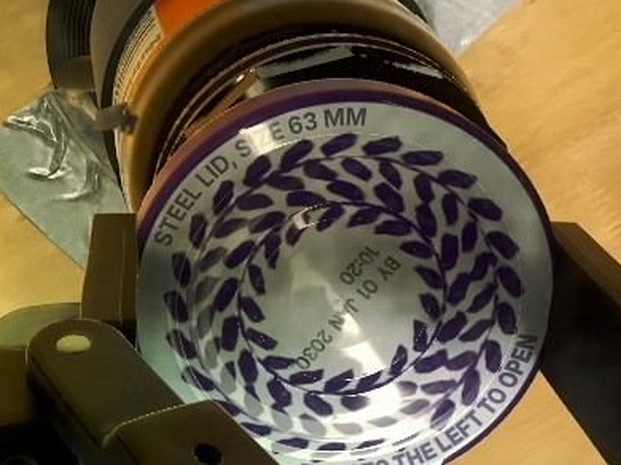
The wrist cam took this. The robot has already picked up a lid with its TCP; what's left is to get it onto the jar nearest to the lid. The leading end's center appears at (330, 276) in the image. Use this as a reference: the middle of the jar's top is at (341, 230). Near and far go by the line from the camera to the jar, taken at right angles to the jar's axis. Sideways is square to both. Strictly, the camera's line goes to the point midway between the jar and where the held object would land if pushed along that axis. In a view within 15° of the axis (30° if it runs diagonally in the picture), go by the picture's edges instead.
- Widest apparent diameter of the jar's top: 363 px
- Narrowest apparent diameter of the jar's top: 320 px
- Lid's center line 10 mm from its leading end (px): (344, 304)
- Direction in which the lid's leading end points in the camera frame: [-0.01, -0.23, 0.97]
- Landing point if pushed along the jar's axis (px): (321, 258)
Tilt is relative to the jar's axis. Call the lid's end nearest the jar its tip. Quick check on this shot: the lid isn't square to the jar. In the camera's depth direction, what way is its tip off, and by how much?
Away from the camera, 4°
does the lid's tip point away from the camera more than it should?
yes
